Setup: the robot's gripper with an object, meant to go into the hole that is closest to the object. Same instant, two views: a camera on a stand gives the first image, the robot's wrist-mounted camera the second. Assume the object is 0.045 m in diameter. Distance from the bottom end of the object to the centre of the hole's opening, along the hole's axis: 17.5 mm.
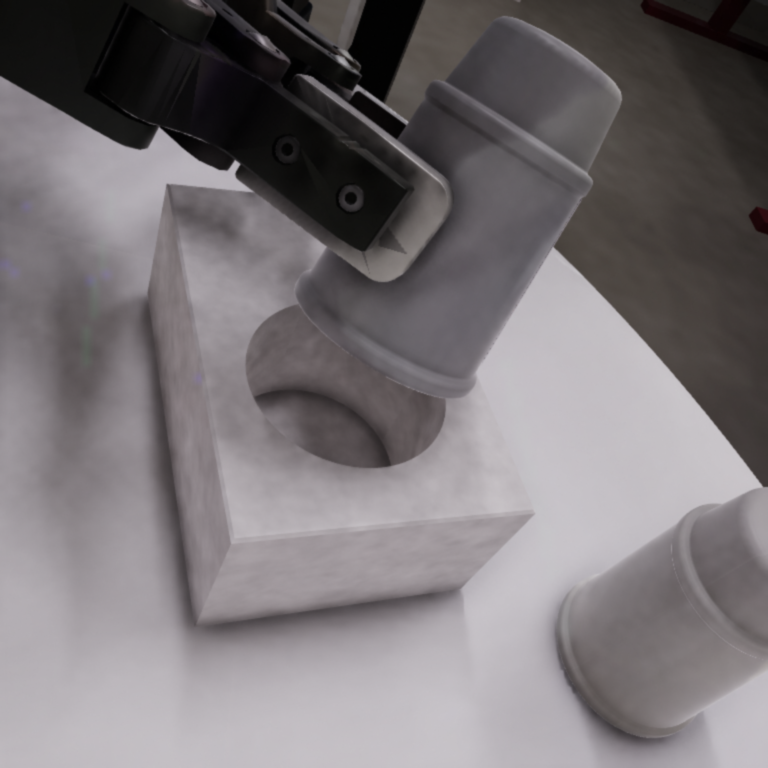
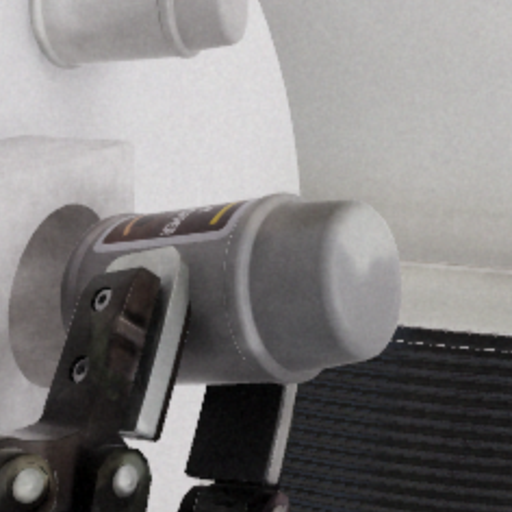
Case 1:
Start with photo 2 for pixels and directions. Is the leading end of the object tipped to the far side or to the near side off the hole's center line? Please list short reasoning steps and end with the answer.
If it were straight, the object would be seen about 64° from end-on
It's seen about 40° from end-on
Its tail end leans 64 - 40 = 24° to the near side, so its leading end points to the far side
=> far side

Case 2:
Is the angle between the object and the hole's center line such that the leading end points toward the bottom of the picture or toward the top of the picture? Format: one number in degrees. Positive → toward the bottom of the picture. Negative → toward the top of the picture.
8

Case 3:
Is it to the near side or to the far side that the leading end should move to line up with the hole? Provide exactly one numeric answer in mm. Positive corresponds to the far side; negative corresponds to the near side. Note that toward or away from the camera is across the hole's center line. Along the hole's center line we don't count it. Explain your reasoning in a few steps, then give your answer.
Photo 2: leading end at [130, 301], hole at [67, 297]
Photo 1: leading end at [382, 340], hole at [349, 378]
Let g be the gap along the axis, d the offset away from photo 2's camera, and s the offset downward in photo 2
s ≈ -2.3 mm
In photo 2 it looks 16.0 mm out along the axis: 0.85 g + 0.53 d = 16.0
In photo 1 it looks 10.8 mm out along the axis: 0.68 g - 0.72 d - 0.12 s = 10.8
Solving: g = 17.6 mm, d = 2.0 mm
=> -2.0

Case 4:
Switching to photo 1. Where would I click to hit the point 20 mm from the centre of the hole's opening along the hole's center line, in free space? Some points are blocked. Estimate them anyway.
[377, 323]

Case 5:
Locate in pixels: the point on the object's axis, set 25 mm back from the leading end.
[441, 243]

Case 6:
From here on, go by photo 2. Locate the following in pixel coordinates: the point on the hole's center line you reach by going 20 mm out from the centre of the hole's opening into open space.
[134, 311]

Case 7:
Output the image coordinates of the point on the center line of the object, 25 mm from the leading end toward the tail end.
[202, 298]

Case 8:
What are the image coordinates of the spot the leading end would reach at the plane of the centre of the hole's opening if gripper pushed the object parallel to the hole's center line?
[73, 289]

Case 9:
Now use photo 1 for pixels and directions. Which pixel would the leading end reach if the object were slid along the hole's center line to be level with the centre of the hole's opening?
[357, 388]

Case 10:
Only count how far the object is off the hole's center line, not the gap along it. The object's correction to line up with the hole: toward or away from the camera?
Away

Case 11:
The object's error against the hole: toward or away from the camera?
Toward
